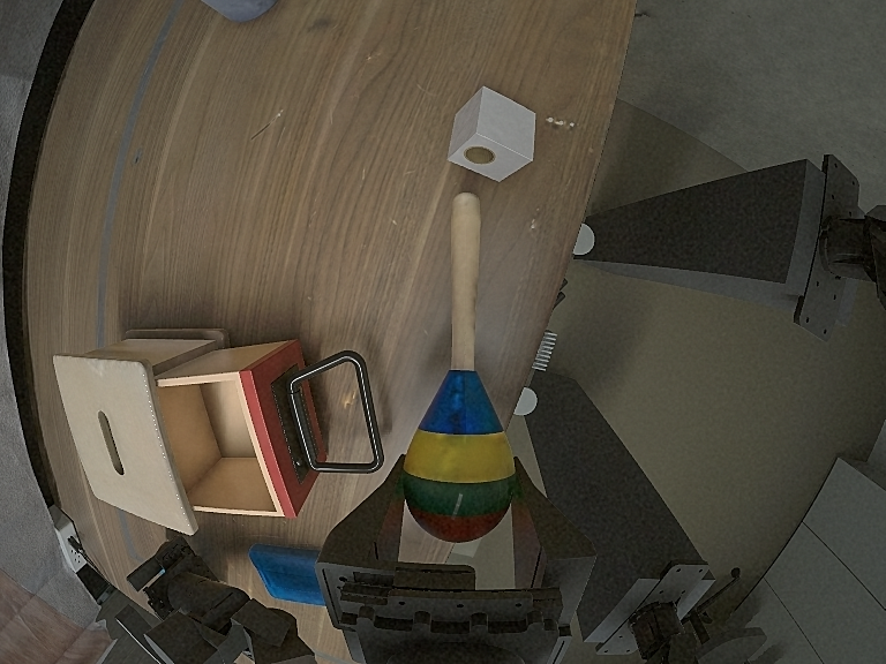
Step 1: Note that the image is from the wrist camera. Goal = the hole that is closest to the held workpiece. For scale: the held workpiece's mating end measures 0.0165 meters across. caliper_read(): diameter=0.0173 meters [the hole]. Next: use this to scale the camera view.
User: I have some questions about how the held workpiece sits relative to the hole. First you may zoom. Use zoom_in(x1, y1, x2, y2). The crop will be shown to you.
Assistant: zoom_in(360, 110, 570, 320)
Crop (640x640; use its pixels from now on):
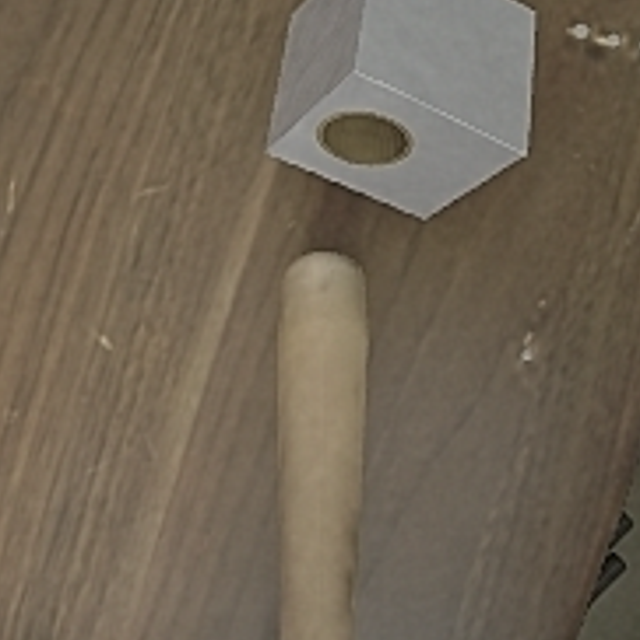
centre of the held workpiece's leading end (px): (324, 263)
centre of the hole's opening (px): (364, 139)
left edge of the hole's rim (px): (322, 133)
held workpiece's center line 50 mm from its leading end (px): (320, 512)
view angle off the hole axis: 55 degrees
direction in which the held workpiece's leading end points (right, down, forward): [0.03, -0.99, 0.13]
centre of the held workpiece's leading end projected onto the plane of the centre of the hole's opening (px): (345, 129)
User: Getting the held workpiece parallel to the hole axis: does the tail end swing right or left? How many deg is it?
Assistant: left, 7 degrees
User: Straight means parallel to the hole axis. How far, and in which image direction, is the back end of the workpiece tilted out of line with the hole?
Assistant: 7° to the right
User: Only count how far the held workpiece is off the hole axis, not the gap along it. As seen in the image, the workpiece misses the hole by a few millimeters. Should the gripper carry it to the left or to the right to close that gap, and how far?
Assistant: To the right, 4 mm
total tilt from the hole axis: 7 degrees
